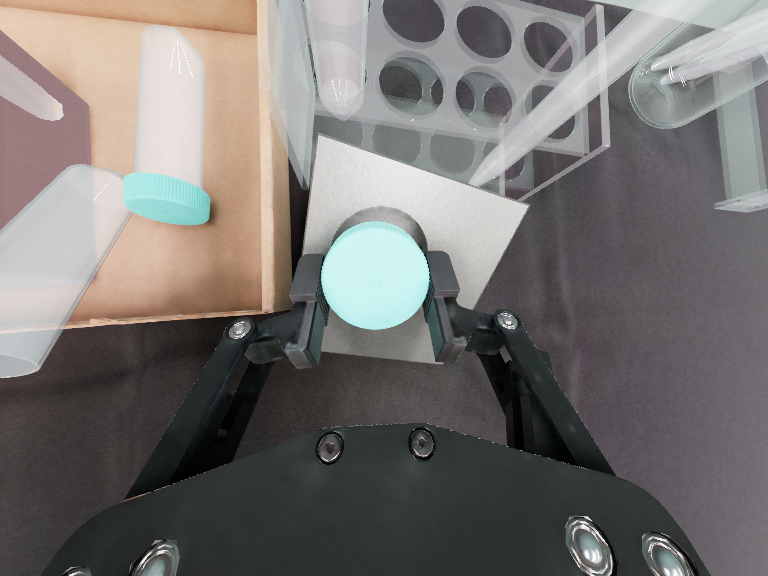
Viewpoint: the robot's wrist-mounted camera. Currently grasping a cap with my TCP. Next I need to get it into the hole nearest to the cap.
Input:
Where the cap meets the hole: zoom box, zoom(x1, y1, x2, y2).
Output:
zoom(250, 110, 450, 310)
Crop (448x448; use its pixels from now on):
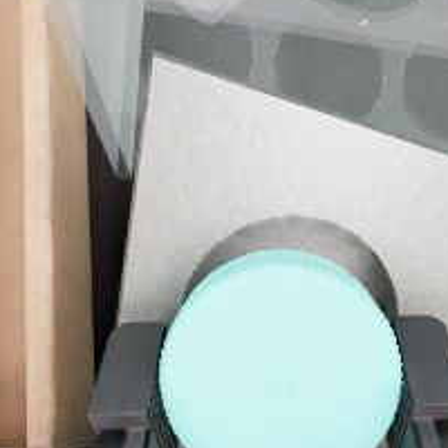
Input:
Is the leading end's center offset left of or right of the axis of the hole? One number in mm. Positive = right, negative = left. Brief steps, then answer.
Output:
Leading end at (281,362), hole at (291,330)
Gap along the axis ≈ 12.3 mm
Pushed straight in, it lands at (274,334)
Its miss has a component of 17.4 px left
Scale that way ≈ 5.47 px/mm
Offset = 17.4 / 5.47 = 3.2 mm
Answer: -3.2
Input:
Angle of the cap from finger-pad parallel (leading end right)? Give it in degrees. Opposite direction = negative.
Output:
-1
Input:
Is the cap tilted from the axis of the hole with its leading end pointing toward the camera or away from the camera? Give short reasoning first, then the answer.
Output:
If it were straight, the cap would be seen about 25° from end-on
It's seen about 17° from end-on
Its tail end leans 25 - 17 = 8° toward the camera, so its leading end points away from the camera
Answer: away
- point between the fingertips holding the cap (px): (280,374)
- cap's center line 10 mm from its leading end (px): (282,382)
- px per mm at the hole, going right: 5.5
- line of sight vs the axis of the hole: 22°
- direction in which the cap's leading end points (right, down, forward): [-0.05, -0.35, 0.93]
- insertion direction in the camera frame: [-0.13, -0.48, 0.87]
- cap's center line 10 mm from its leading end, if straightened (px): (287,391)
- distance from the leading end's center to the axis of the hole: 3.2 mm
